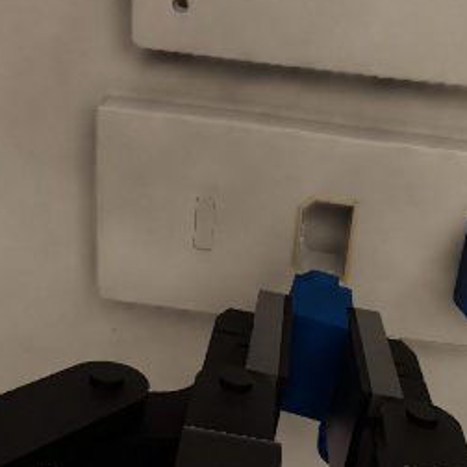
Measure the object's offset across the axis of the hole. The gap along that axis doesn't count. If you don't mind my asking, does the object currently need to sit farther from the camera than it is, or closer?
closer

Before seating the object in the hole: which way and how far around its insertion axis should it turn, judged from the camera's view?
counterclockwise 10.9°

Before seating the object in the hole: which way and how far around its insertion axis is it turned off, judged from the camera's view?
clockwise 10.9°

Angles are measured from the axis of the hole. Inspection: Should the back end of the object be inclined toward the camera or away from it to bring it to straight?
The back end should be inclined 6.6° away from the camera.

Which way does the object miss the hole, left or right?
left

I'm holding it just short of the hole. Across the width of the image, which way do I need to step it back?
To the right.

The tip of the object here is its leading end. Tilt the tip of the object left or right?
Right

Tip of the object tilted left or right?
Left

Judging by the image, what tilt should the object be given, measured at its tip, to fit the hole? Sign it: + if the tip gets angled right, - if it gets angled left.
2.3°
